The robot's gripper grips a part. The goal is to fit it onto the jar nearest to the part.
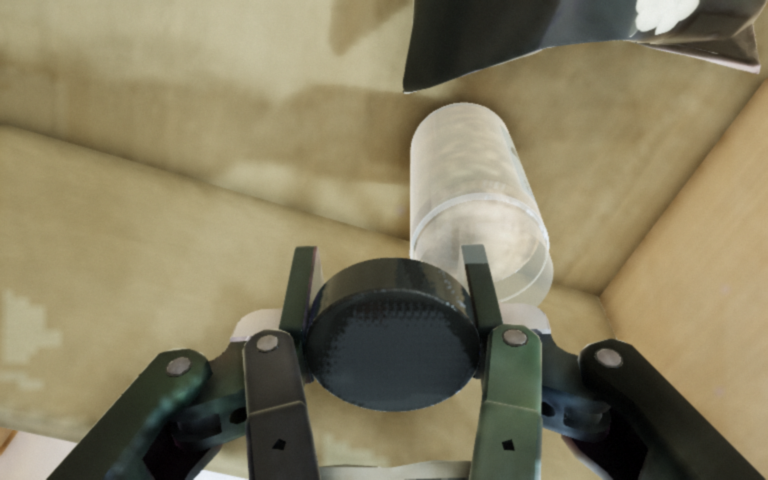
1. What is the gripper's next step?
Move the part 26.0 mm right. Then push it straight on.
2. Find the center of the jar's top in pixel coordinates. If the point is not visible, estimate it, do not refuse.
(483, 280)
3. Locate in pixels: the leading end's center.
(392, 322)
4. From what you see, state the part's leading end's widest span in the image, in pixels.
165 px
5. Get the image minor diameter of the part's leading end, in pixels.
120 px
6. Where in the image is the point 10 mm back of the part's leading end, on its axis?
(392, 350)
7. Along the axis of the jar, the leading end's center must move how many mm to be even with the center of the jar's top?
13.8 mm
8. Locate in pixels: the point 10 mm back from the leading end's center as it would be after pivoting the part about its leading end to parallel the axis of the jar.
(392, 350)
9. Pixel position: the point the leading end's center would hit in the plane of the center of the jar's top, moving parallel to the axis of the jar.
(393, 289)
